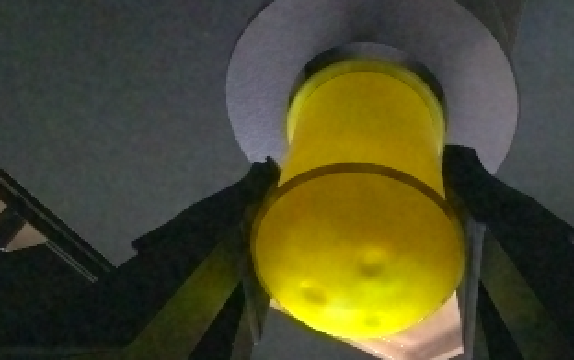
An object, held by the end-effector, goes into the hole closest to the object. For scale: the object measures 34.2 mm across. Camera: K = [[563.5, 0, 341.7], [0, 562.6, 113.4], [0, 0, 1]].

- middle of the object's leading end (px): (365, 130)
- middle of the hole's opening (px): (366, 115)
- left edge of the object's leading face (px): (287, 117)
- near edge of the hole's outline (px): (381, 44)
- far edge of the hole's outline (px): (354, 177)
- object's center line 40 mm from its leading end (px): (357, 252)
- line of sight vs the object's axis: 28°
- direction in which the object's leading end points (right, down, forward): [0.07, -0.45, 0.89]
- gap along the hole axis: 5.5 mm
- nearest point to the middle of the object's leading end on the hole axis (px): (364, 129)
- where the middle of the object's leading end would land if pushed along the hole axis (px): (367, 116)
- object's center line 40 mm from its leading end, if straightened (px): (337, 269)
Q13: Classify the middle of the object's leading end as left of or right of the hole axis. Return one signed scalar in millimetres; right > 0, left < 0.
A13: 0.3
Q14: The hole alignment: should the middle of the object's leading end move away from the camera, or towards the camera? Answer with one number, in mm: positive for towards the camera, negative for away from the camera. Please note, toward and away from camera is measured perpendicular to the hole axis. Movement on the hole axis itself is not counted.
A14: 0.2
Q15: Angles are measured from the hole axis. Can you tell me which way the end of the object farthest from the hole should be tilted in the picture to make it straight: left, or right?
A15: Left
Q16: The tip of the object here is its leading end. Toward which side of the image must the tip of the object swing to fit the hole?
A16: Right
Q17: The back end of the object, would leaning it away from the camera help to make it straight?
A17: Yes
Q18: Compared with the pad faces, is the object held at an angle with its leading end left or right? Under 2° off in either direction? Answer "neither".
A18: neither
